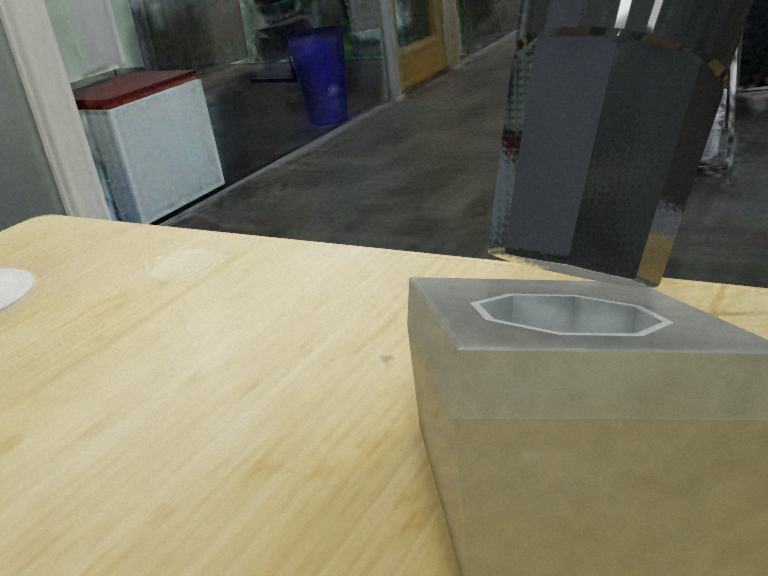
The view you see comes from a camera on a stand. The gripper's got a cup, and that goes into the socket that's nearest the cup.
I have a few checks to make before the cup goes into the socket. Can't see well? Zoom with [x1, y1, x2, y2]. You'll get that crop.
[310, 0, 760, 450]
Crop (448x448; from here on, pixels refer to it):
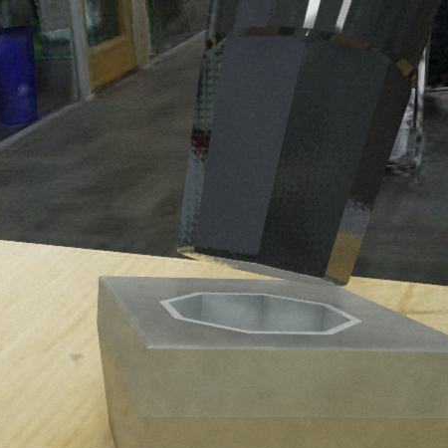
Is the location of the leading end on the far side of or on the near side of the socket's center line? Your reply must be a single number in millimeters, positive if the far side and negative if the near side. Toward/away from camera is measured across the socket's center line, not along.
0.3
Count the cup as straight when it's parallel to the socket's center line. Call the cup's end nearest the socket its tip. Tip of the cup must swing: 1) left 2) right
2
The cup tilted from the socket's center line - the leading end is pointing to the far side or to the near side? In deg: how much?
Near side, 12 degrees
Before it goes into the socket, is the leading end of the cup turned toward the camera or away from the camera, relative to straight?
toward
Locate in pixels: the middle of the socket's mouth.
[257, 311]
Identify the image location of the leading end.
[258, 269]
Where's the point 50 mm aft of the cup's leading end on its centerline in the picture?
[293, 115]
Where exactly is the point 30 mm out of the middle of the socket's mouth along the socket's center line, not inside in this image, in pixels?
[264, 217]
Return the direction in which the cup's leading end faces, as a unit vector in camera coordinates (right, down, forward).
[-0.22, 0.98, 0.01]
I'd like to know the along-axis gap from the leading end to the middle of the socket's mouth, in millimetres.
13.3 mm
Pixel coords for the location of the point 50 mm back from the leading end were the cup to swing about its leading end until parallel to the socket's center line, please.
[272, 108]
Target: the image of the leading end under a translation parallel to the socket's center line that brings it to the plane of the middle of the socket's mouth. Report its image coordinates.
[255, 310]
